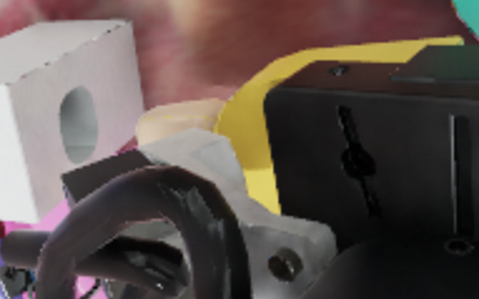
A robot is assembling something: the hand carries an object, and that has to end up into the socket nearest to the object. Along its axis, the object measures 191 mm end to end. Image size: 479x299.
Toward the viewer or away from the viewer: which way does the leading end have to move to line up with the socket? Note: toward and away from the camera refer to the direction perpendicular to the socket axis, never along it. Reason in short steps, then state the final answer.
Leading end at (149, 135), socket at (79, 125)
Gap along the axis ≈ 20.3 mm
Pushed straight in, it lands at (102, 133)
Its miss has a component of 23.4 px away from the viewer
Scale that way ≈ 1.34 px/mm
Offset = 23.4 / 1.34 = 17.5 mm
=> toward
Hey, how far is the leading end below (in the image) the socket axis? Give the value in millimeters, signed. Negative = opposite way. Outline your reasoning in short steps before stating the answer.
Leading end at (149, 135), socket at (79, 125)
Gap along the axis ≈ 20.3 mm
Pushed straight in, it lands at (102, 133)
Its miss has a component of 7.2 px toward the bottom of the picture
Scale that way ≈ 2.61 px/mm
Offset = 7.2 / 2.61 = 2.8 mm
=> 2.8
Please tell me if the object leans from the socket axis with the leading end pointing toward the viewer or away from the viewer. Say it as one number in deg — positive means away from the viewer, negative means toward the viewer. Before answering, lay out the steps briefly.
If it were straight, the object would be seen about 65° from end-on
It's seen about 53° from end-on
Its rear end leans 65 - 53 = 12° toward the viewer, so its leading end points away from the viewer
=> 12
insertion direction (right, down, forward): [-0.93, -0.05, 0.37]
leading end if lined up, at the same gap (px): (128, 127)
